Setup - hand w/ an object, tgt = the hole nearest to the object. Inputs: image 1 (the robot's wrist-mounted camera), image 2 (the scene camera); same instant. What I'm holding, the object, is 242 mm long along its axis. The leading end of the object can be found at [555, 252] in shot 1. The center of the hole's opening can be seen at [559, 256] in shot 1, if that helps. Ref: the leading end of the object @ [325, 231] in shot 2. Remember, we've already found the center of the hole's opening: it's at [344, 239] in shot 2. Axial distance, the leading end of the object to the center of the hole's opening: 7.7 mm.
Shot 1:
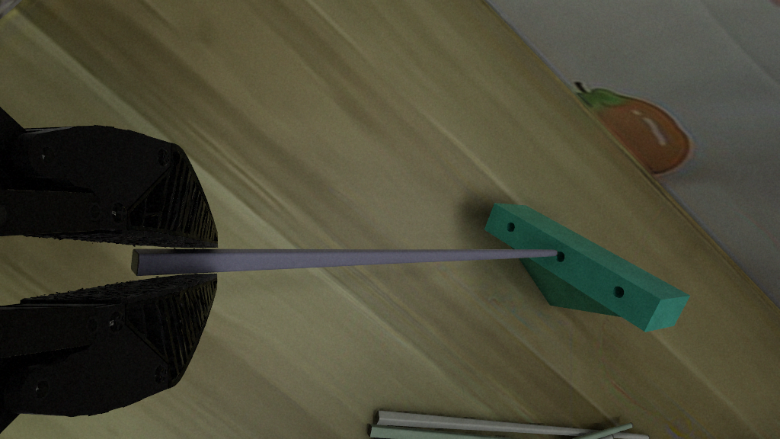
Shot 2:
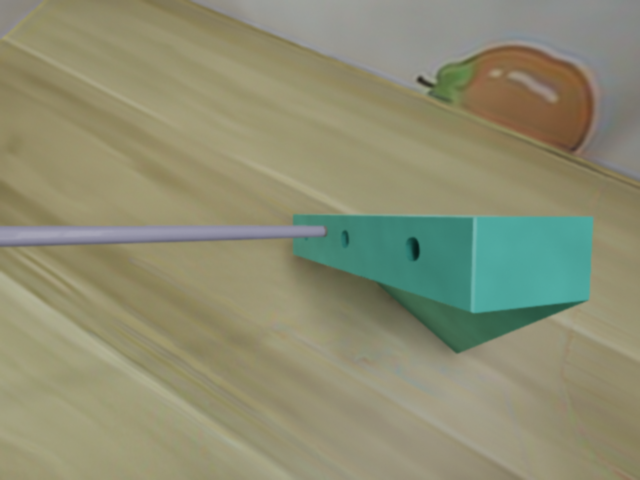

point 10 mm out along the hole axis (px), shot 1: [550, 257]
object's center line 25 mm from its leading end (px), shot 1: [530, 253]
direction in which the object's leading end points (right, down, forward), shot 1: [0.76, 0.03, 0.64]
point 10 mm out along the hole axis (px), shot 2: [319, 239]
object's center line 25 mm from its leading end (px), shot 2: [256, 232]
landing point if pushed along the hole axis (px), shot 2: [345, 230]
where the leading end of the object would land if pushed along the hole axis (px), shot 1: [562, 252]

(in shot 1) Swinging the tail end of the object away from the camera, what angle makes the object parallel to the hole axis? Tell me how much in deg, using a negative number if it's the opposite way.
0

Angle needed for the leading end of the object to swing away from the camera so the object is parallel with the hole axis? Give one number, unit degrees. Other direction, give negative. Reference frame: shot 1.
0

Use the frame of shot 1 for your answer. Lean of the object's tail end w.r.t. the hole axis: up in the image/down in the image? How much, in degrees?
0°

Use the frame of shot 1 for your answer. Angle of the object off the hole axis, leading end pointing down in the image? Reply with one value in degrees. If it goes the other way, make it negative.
0

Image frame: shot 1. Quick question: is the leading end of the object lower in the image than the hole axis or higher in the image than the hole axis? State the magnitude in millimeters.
2.5 mm higher

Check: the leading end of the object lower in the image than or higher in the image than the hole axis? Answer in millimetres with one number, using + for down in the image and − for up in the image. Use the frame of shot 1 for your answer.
-2.5

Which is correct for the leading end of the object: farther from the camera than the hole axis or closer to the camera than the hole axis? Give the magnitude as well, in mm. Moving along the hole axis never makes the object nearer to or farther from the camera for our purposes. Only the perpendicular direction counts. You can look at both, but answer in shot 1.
1.8 mm closer

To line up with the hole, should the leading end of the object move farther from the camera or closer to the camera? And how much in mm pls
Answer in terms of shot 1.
1.8 mm farther
